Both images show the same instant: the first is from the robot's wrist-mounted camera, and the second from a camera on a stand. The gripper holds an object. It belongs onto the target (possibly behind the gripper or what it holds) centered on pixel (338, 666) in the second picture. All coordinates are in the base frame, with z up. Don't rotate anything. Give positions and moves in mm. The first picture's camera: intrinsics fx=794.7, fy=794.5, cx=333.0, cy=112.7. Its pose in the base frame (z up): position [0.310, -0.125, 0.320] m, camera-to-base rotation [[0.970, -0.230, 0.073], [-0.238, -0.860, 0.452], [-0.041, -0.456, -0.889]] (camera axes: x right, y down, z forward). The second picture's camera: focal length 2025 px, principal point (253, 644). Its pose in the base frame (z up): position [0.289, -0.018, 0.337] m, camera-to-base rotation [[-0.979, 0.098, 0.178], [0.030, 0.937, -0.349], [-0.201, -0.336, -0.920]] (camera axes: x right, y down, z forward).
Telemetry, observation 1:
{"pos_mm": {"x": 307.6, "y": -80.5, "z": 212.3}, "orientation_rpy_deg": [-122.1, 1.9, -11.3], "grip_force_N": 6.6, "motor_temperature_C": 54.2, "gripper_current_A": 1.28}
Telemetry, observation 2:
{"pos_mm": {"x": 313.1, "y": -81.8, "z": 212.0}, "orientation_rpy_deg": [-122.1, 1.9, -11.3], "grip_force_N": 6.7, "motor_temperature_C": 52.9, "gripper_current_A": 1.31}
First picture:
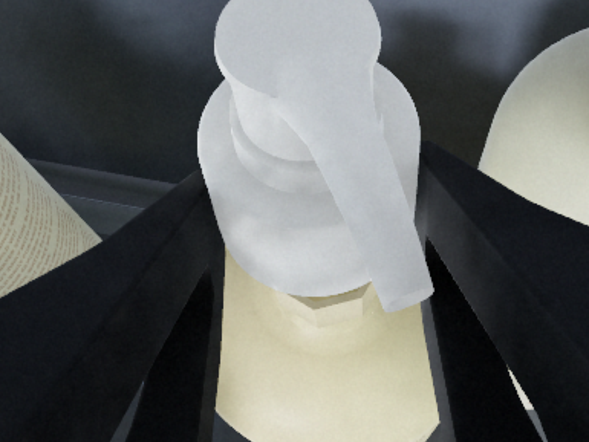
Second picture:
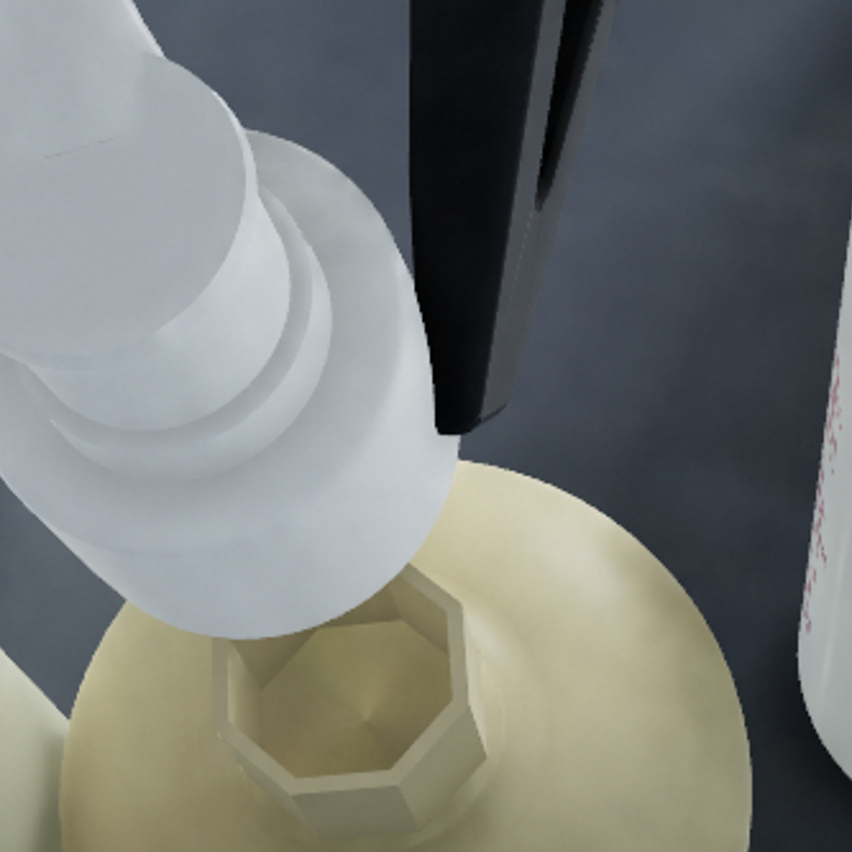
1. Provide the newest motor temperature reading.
52.9 C

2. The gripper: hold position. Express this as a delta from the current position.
{"x": 0.0, "y": 0.0, "z": 0.0}

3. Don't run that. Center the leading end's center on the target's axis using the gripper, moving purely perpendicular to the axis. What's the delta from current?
{"x": 0.2, "y": 4.7, "z": 0.0}
